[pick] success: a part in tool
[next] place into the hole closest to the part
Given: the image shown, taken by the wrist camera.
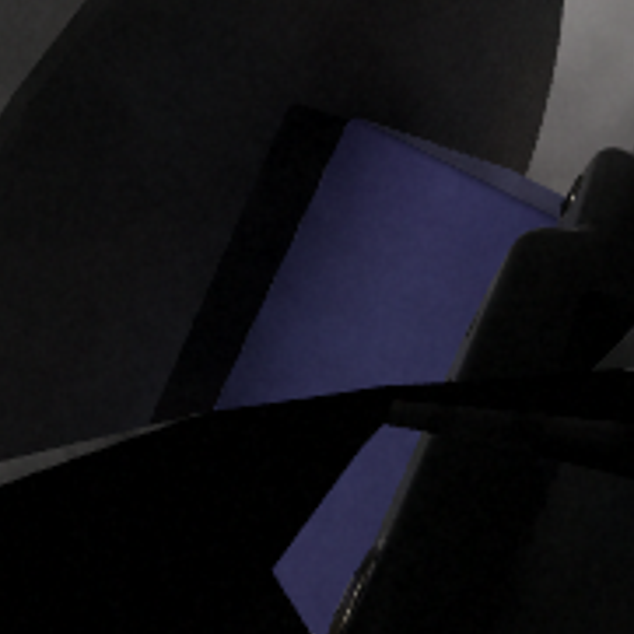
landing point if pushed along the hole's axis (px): (343, 308)
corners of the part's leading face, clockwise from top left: (348, 113), (502, 165), (359, 450), (161, 511)
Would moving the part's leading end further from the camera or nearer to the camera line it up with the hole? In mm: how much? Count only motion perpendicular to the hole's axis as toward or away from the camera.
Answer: nearer, 9 mm
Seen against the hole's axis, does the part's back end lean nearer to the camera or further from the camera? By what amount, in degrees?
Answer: nearer, 1.2 degrees
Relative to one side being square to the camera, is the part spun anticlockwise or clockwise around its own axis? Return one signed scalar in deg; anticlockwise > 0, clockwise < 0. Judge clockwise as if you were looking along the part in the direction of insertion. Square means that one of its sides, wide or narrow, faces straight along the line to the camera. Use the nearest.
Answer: 14.7
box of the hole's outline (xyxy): [97, 101, 466, 540]
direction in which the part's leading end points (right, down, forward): [-0.76, -0.44, 0.48]
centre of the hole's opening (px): (309, 319)
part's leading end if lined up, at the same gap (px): (321, 326)
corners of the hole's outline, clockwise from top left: (290, 101), (466, 155), (321, 459), (97, 540)
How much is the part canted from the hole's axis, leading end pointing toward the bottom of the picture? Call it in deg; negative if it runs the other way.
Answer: -1.0
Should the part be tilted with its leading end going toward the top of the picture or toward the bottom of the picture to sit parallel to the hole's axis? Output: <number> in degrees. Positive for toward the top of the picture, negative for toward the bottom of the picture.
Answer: -1.0
